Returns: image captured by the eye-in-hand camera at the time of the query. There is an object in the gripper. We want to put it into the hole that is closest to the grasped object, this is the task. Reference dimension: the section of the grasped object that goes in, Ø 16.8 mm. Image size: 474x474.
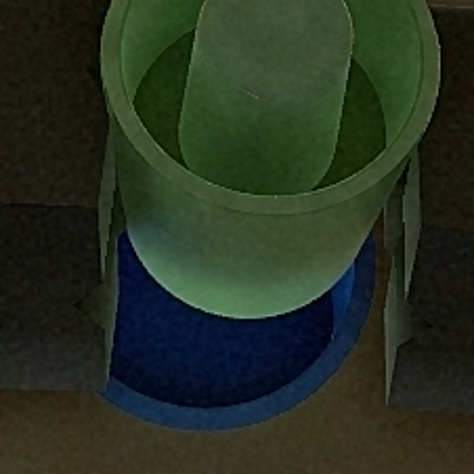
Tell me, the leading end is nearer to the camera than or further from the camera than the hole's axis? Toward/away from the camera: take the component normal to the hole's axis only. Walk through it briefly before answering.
Leading end at [246, 197], hole at [206, 258]
Gap along the axis ≈ 9.2 mm
Pushed straight in, it lands at [241, 237]
Its miss has a component of 24.2 px further from the camera
Scale that way ≈ 14.28 px/mm
Offset = 24.2 / 14.28 = 1.7 mm
So: Further
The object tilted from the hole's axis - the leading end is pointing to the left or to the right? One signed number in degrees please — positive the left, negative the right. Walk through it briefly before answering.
Leading end at [246, 197]
20 mm back along its center line: [267, 80]
If it were straight, that would be at [261, 85]
The difference has a component of 4.8 px to the right
At about 18.94 px/mm, that's 4.8 / 18.94 = 0.3 mm
Its back end leans asin(0.3 / 20) = 1° that way, so its leading end points to the left
So: 1
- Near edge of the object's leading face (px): [234, 319]
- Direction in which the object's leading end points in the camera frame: [-0.08, 0.42, 0.91]
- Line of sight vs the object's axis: 18°
